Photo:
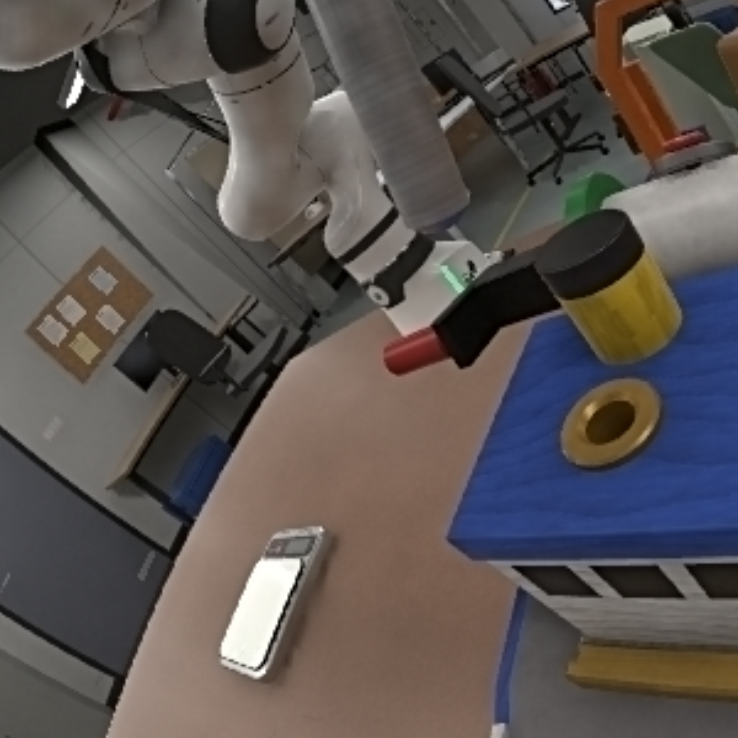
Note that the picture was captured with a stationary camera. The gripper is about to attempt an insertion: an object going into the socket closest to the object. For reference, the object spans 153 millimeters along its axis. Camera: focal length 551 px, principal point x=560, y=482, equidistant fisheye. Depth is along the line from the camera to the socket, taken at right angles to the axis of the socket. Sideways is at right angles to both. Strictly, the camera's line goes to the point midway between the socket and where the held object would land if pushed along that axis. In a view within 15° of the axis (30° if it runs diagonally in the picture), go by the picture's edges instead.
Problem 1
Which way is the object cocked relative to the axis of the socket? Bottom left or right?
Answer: Left

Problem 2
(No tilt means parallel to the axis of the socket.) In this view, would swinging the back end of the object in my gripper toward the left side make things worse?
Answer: No

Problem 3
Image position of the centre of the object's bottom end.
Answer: x=442, y=225

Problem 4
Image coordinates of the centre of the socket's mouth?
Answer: x=607, y=417

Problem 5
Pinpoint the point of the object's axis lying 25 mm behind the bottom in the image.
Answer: x=361, y=30

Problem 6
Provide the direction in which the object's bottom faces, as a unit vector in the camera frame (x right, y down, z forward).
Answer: [0.26, 0.64, 0.72]

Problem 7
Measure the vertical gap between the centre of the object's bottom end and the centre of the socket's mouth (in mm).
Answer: 37.5 mm

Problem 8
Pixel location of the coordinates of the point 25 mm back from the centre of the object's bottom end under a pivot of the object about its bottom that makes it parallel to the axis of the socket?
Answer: x=307, y=65

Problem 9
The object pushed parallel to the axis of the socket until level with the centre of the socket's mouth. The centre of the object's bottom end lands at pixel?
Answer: x=597, y=421

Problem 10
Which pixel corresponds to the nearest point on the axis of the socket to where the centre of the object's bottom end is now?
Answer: x=453, y=218
